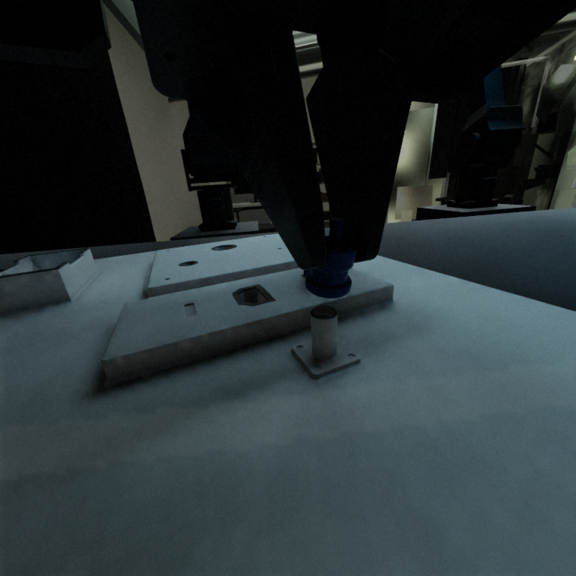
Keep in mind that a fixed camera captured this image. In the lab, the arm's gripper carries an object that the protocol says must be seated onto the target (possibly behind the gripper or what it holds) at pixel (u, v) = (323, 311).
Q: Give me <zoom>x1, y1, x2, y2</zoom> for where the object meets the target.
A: <zoom>210, 180, 390, 360</zoom>
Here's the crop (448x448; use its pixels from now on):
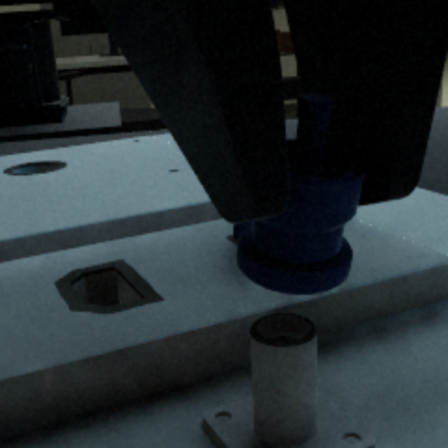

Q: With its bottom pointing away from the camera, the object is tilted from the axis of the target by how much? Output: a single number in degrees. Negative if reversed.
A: 9

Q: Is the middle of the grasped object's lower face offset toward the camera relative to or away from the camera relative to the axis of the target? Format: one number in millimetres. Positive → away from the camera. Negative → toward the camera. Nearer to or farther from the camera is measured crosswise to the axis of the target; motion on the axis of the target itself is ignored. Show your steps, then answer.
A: Bottom at [292, 265], target at [283, 326]
Gap along the axis ≈ 6.0 mm
Pushed straight on, it lands at [292, 308]
Its miss has a component of 18.7 px away from the camera
Scale that way ≈ 3.41 px/mm
Offset = 18.7 / 3.41 = 5.5 mm
Answer: 5.5

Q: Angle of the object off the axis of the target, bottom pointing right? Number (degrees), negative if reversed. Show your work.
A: Bottom at [292, 265]
20 mm back along its center line: [313, 114]
If it were straight, that would be at [290, 108]
The difference has a component of 22.4 px right
At about 8.77 px/mm, that's 22.4 / 8.77 = 2.6 mm
Its tail end leans asin(2.6 / 20) = 7° that way, so its bottom points left
Answer: -7
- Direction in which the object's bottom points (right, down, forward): [-0.04, 0.85, 0.52]
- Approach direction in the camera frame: [0.07, 0.93, 0.37]
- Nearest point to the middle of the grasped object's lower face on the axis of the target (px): [282, 282]
